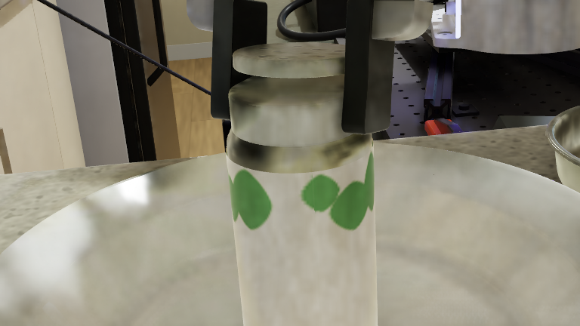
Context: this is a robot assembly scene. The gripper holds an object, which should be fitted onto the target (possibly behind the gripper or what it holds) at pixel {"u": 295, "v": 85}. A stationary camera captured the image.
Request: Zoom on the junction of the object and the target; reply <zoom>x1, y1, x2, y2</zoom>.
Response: <zoom>180, 0, 420, 240</zoom>
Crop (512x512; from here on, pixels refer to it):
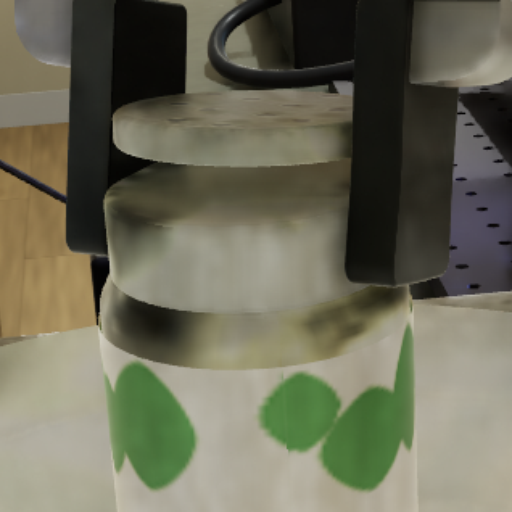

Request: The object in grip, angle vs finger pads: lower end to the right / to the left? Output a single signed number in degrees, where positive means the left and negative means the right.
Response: 1

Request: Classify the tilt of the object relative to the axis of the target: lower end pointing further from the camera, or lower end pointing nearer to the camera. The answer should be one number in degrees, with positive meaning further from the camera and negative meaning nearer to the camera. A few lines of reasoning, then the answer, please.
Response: If it were straight, the object would be seen about 75° from end-on
It's seen about 81° from end-on
Its back end leans 81 - 75 = 6° further from the camera, so its lower end points nearer to the camera
Final answer: -6

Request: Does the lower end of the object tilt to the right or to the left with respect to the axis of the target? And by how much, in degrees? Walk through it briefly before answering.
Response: Lower end at [251, 143]
10 mm back along its center line: [250, 71]
If it were straight, that would be at [247, 73]
The difference has a component of 3.6 px to the right
At about 7.19 px/mm, that's 3.6 / 7.19 = 0.5 mm
Its back end leans asin(0.5 / 10) = 3° that way, so its lower end points to the left
Final answer: left, 3°

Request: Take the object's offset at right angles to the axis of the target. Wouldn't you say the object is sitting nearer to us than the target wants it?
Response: No

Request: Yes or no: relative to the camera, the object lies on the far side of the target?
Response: Yes

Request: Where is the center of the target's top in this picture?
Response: [247, 182]

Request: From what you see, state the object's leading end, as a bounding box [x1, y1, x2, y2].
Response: [113, 122, 388, 167]

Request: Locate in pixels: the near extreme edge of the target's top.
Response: [249, 227]

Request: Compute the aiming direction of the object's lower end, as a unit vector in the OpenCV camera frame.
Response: [0.01, 0.96, 0.29]

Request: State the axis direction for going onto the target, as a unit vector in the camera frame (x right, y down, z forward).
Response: [0.06, 0.92, 0.38]

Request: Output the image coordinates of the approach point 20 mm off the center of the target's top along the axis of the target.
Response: [238, 41]

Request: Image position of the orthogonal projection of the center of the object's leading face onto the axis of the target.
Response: [244, 147]

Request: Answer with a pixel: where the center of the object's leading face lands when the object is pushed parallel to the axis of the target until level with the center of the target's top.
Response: [253, 178]
